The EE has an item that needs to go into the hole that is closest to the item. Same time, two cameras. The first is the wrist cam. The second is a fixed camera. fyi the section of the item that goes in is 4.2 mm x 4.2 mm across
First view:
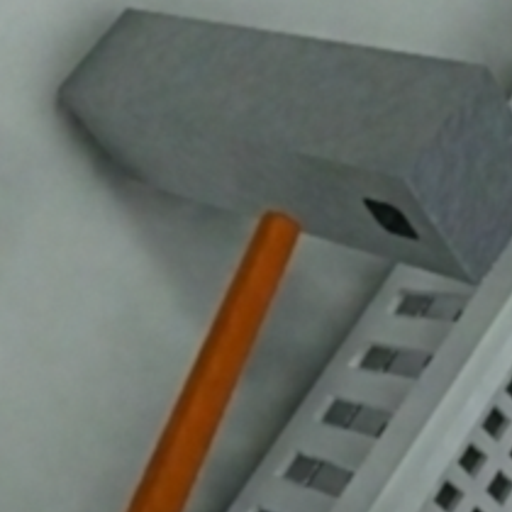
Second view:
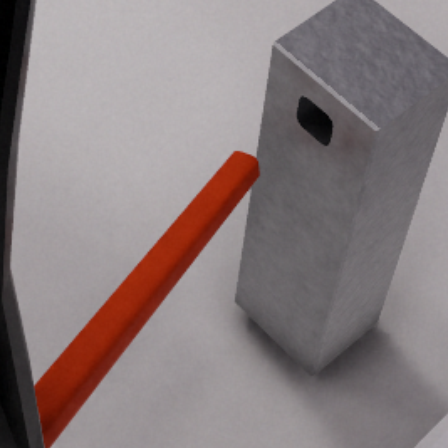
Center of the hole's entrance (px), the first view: [390, 219]
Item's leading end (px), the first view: [283, 217]
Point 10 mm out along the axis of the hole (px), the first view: [337, 290]
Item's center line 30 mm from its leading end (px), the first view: [170, 473]
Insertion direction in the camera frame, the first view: [0.59, -0.77, 0.27]
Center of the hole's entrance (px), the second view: [314, 121]
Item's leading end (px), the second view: [248, 162]
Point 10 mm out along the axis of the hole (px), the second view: [258, 162]
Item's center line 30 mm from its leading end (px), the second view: [119, 320]
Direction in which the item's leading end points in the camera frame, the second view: [0.54, -0.62, 0.57]
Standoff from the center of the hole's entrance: 6.1 mm
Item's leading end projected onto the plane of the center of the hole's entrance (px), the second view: [281, 138]
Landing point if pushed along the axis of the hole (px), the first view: [316, 175]

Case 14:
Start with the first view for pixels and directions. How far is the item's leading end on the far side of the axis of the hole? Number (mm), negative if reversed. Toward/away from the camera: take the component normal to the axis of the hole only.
+3.3

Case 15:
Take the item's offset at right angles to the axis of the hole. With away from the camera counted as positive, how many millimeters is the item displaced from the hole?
3.3 mm

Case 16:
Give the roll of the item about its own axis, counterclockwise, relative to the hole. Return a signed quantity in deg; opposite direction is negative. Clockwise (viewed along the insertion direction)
+13

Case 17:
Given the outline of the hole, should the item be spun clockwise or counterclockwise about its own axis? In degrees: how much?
Clockwise, 13 degrees

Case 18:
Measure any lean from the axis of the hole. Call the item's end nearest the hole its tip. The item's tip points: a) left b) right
a

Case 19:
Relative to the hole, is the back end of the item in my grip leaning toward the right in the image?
Yes

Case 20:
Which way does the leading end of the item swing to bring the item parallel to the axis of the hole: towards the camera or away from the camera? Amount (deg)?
Away, 8 degrees

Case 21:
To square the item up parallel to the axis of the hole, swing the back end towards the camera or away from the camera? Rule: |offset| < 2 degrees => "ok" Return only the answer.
Towards
